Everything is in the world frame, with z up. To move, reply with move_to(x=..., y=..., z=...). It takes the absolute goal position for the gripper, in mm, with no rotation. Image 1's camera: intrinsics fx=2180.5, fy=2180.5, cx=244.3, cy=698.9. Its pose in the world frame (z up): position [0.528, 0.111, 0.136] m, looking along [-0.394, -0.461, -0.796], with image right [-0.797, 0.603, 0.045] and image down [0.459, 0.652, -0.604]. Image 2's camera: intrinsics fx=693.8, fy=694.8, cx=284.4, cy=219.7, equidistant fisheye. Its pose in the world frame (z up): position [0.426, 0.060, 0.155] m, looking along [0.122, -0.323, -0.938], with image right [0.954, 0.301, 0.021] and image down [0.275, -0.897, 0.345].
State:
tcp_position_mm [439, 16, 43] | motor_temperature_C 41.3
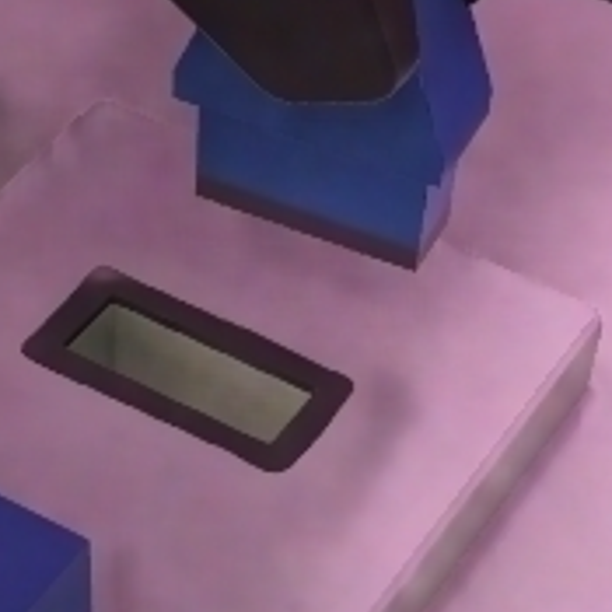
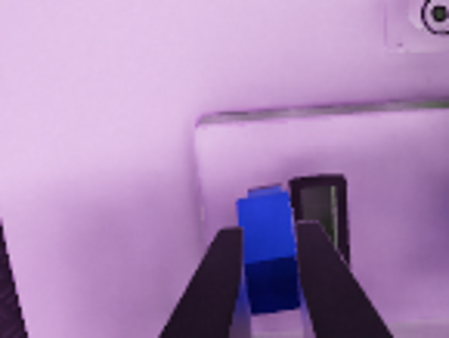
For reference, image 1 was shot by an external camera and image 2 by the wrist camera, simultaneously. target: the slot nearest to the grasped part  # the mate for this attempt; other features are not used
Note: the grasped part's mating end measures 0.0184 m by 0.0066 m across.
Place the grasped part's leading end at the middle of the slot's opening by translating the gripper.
move_to(x=450, y=15, z=32)
